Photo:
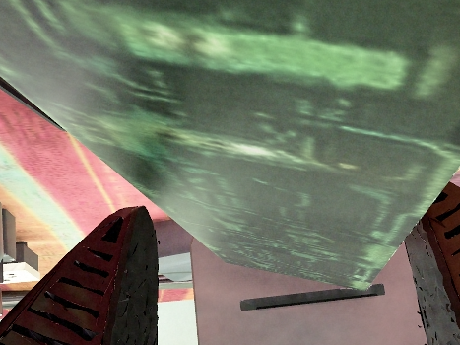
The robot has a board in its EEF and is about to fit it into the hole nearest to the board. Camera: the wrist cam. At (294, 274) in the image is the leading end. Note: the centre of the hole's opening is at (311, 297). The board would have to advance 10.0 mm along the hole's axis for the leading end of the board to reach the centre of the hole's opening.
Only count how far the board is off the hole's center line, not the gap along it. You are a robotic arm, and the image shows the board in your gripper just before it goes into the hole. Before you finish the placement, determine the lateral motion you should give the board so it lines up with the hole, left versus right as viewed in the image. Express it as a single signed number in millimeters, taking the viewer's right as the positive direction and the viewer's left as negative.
+4.1 mm
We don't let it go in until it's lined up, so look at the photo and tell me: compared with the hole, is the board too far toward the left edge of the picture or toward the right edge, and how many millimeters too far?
Toward the left edge, 4.1 mm
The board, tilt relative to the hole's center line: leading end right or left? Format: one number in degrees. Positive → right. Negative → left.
-2
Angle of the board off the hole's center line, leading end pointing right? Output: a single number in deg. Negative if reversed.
-2
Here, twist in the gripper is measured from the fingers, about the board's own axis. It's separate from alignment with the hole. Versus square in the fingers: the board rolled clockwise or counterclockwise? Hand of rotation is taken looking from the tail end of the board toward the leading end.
clockwise
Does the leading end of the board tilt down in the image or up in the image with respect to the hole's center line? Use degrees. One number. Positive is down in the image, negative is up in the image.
0
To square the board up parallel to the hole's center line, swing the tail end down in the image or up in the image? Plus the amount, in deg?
0 degrees
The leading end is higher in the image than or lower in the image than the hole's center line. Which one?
higher
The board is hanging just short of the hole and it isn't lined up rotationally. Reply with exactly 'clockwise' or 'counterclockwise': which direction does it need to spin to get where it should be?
counterclockwise
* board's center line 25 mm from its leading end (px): (289, 263)
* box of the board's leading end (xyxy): [224, 258, 366, 291]
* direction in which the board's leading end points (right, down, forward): [0.12, 0.18, 0.98]
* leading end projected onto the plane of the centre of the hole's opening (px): (297, 278)
